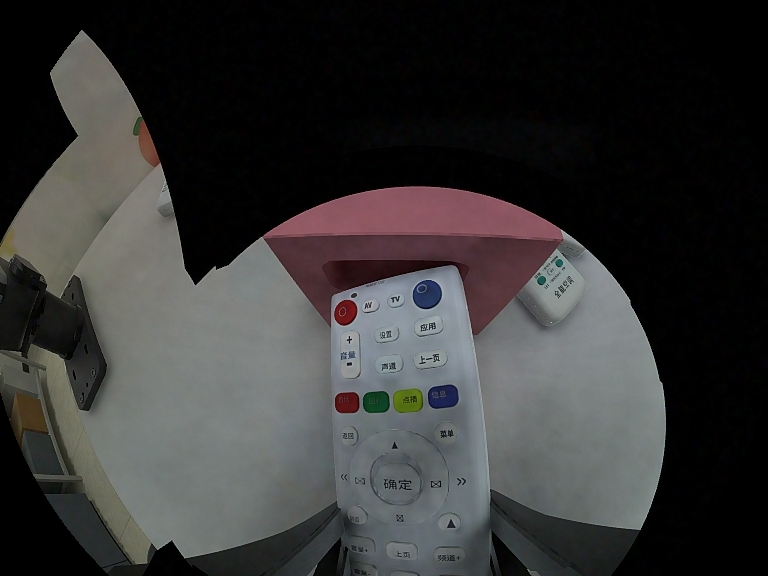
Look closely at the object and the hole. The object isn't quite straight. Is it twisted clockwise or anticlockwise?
anticlockwise
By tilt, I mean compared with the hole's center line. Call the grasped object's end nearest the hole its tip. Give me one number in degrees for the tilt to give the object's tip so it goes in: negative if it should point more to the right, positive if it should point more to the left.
-6°
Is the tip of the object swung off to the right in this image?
No.
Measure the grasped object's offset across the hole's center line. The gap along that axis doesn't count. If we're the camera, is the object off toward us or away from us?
away from us
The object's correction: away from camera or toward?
Toward the camera.
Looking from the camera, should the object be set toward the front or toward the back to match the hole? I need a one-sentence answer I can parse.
It should be set toward the front.
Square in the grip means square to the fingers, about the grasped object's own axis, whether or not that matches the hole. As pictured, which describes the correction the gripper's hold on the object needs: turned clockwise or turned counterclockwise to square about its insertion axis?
It needs to be turned clockwise.
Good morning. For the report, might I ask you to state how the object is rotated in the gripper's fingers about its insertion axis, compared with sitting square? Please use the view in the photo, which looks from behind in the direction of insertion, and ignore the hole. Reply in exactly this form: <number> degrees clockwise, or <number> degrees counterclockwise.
18 degrees counterclockwise
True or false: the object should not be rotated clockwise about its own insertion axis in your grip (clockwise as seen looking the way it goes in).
False
